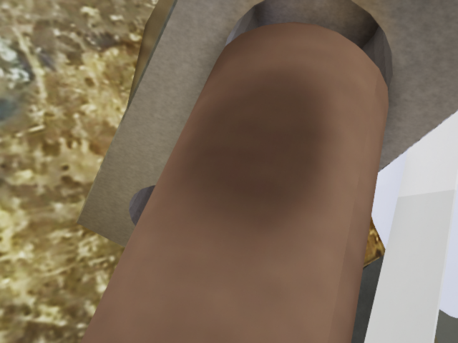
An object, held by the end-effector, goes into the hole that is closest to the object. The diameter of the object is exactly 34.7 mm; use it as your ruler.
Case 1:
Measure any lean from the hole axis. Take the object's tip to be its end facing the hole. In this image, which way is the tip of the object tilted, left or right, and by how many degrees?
Right, 4 degrees
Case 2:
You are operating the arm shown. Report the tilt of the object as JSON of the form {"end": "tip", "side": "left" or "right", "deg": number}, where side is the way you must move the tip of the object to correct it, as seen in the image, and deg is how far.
{"end": "tip", "side": "left", "deg": 4}
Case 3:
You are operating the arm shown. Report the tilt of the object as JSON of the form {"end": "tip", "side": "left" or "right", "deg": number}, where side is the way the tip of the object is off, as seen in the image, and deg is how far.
{"end": "tip", "side": "right", "deg": 4}
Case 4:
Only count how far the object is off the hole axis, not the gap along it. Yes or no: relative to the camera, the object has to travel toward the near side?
No
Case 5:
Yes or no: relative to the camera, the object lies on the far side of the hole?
No
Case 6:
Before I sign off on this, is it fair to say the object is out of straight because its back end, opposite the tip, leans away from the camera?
Yes
